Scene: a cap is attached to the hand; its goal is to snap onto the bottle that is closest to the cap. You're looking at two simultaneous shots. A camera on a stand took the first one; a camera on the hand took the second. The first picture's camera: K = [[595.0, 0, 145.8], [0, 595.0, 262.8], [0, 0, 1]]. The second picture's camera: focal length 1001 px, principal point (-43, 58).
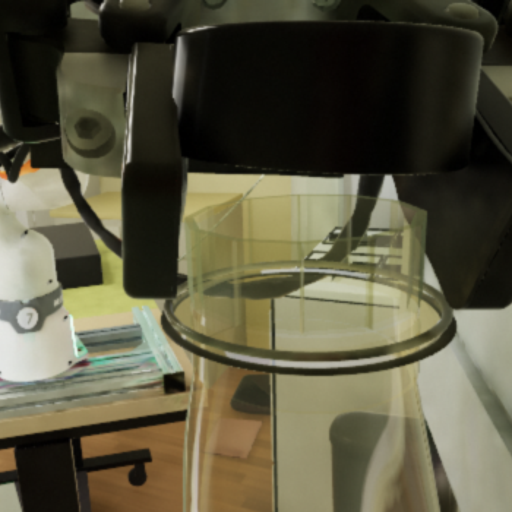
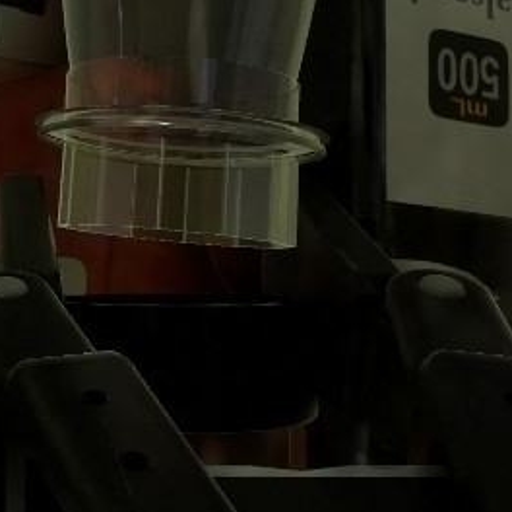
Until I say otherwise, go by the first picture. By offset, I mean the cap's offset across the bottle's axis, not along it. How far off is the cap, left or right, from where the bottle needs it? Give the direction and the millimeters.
1.2 mm right

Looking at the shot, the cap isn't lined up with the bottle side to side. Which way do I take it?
Left

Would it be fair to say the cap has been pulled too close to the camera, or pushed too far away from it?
pulled

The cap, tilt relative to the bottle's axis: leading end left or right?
left

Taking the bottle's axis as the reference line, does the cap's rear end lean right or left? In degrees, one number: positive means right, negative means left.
6

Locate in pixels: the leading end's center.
(307, 155)

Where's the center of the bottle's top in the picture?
(299, 214)

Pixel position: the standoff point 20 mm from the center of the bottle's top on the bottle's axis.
(298, 74)

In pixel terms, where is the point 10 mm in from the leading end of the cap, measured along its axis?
(315, 81)

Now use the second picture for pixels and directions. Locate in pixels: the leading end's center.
(171, 297)

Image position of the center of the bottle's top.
(171, 236)

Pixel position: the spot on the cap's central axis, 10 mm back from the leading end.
(174, 368)

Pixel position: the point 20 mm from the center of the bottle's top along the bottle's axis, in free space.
(163, 376)

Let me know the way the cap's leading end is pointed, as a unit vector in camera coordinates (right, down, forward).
[0.00, -0.98, 0.19]

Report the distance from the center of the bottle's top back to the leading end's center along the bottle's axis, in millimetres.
8.9

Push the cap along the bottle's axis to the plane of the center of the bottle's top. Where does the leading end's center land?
(175, 237)

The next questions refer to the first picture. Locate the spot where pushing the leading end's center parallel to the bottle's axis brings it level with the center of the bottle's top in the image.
(307, 216)

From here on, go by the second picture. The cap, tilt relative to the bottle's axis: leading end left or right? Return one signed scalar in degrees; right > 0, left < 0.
-5

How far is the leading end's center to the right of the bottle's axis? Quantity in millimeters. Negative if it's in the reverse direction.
0.5

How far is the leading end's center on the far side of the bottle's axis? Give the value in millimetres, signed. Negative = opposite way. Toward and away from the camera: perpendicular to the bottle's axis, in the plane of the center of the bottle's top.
1.9
